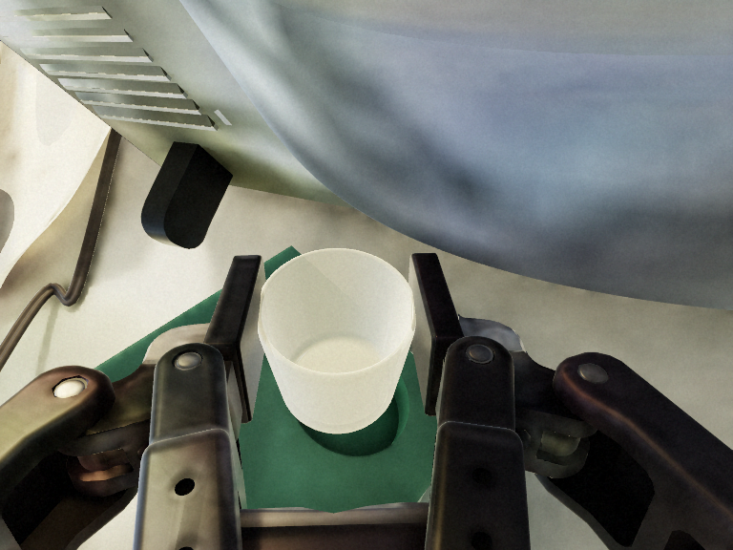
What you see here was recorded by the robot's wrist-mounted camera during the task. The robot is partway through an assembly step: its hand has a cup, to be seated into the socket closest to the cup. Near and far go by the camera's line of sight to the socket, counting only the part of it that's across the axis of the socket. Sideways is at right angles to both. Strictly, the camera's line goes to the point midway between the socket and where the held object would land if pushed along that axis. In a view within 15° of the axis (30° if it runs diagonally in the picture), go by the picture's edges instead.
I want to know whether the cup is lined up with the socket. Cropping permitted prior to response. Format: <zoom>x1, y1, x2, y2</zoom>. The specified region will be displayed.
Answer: <zoom>110, 190, 420, 500</zoom>
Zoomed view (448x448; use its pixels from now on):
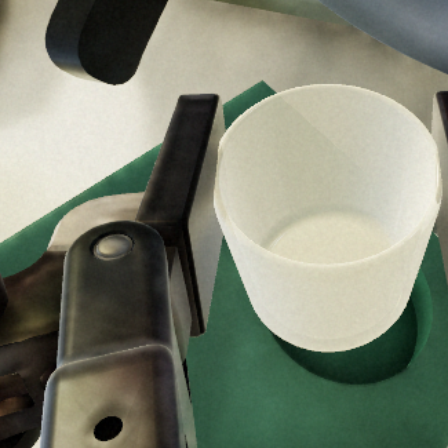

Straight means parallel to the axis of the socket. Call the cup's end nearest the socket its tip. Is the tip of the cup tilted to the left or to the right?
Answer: The tip is tilted to the right.

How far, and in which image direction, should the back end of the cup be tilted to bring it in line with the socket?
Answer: 14° to the right

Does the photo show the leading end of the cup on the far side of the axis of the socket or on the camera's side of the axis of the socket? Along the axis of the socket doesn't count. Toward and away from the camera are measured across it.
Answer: camera's side

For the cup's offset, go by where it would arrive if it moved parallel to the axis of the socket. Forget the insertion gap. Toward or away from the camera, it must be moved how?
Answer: Away from the camera
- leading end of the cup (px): x=330, y=278
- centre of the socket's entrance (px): x=348, y=295
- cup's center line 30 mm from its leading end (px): x=328, y=196
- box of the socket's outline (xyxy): [260, 218, 432, 384]
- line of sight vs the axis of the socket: 30 degrees
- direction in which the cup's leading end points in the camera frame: [-0.03, 0.64, 0.77]
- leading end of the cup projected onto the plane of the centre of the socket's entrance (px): x=321, y=293
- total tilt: 15 degrees
